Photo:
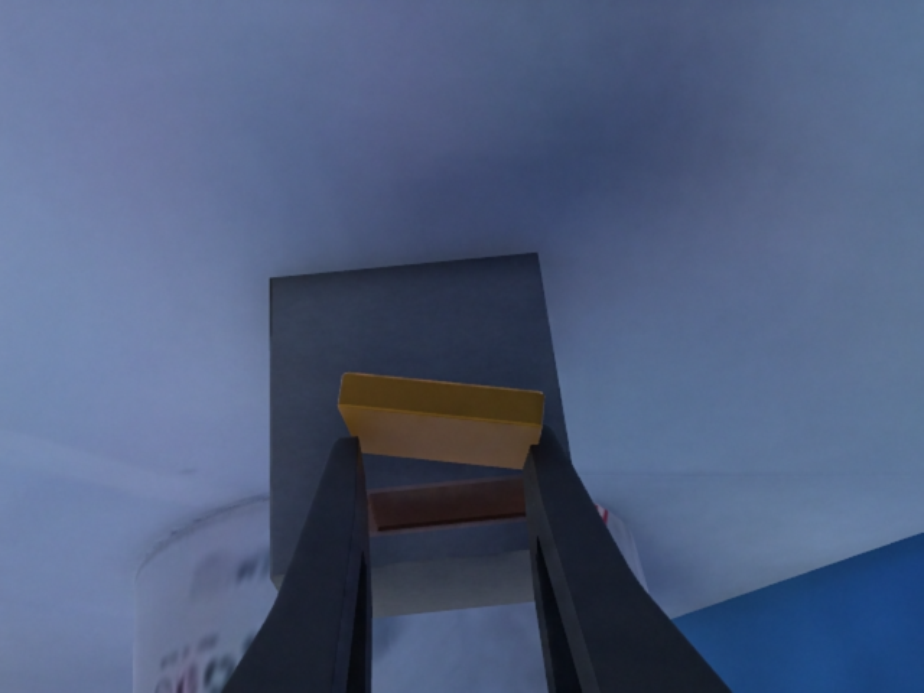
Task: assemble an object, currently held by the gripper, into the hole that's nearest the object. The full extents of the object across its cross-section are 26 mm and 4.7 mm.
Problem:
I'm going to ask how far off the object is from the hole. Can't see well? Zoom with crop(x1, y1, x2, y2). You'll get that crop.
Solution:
crop(290, 240, 620, 570)
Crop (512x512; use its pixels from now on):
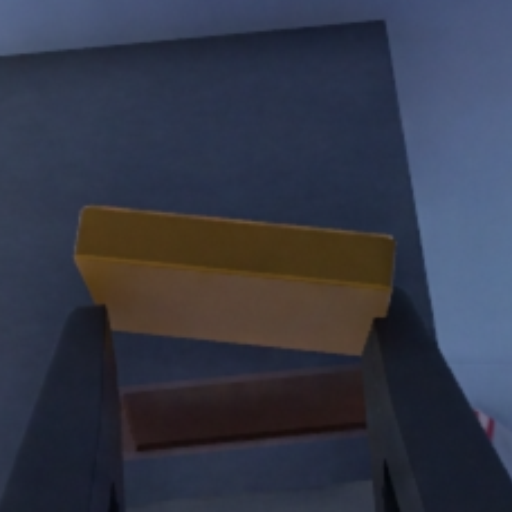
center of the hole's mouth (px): (252, 410)
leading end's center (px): (243, 320)
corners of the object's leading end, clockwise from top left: (112, 283), (381, 310), (376, 358), (106, 330)
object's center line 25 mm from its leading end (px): (235, 249)
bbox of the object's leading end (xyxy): [106, 283, 381, 358]
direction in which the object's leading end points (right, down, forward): [0.01, 0.32, 0.95]
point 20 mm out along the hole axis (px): (244, 333)
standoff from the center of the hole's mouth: 24 mm
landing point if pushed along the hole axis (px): (252, 413)
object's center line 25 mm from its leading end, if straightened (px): (231, 192)

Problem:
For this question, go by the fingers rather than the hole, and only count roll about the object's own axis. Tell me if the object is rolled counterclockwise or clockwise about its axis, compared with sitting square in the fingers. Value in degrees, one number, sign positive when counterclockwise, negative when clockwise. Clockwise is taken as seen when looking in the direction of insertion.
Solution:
-10

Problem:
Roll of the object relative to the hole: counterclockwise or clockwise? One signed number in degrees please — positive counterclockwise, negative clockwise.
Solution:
-12

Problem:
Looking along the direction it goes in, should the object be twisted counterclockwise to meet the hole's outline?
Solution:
Yes.

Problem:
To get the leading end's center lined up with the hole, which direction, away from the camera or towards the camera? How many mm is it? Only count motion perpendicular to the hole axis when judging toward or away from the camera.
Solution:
0 mm

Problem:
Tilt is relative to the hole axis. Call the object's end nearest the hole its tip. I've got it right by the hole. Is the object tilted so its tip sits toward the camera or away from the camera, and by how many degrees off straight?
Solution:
Tip away from the camera, 12°

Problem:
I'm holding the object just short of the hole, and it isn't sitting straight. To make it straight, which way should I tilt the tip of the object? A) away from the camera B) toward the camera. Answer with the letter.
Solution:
B
